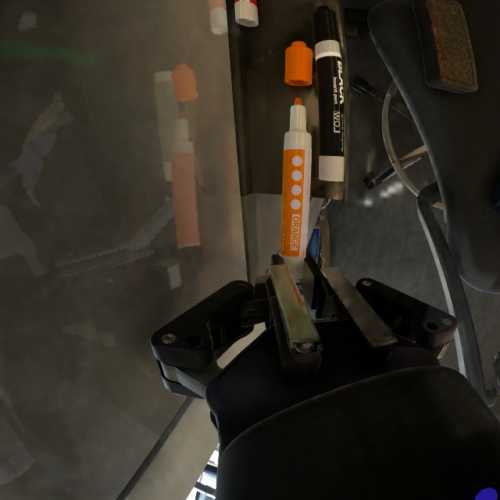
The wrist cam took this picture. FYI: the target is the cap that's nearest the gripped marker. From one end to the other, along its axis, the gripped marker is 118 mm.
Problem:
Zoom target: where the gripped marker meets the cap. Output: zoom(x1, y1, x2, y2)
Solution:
zoom(260, 40, 370, 150)
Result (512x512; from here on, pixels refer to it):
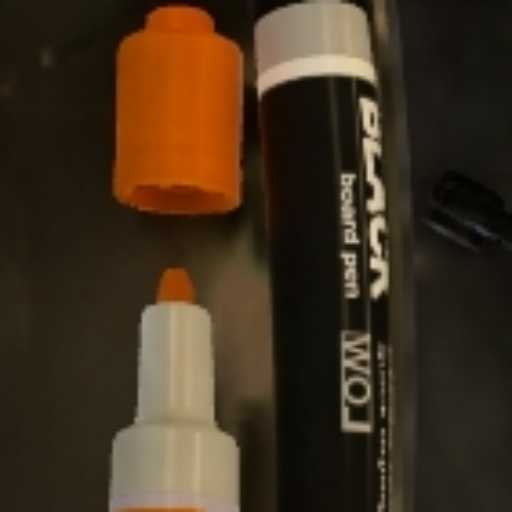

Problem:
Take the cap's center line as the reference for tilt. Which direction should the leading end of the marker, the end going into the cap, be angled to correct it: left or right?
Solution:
right

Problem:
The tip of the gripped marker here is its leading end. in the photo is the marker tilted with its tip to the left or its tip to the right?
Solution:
left

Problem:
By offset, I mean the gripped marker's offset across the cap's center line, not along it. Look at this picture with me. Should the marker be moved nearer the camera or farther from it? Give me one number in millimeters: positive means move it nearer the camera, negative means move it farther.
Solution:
-7.0 mm

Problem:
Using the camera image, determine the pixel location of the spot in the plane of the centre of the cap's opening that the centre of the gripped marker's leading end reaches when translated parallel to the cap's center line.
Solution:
[178, 187]

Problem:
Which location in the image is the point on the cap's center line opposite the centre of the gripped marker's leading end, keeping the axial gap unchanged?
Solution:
[174, 279]

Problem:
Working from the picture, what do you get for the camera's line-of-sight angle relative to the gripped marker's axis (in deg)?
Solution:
68.2 degrees

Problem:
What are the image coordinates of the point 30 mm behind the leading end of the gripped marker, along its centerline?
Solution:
[174, 475]

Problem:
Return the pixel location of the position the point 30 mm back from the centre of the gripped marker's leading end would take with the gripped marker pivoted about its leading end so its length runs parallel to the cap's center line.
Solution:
[166, 479]

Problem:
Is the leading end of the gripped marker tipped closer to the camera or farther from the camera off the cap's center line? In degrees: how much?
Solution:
Farther, 10.4 degrees

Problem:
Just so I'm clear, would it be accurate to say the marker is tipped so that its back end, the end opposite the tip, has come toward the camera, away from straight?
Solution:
Yes

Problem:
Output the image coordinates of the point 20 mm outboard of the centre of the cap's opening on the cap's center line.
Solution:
[172, 329]

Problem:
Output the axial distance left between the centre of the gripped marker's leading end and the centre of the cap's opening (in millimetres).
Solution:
12.4 mm

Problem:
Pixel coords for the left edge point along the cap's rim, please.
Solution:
[127, 197]

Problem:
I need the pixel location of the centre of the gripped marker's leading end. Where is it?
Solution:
[176, 270]

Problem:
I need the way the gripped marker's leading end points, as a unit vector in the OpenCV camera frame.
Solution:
[0.03, -0.97, -0.24]
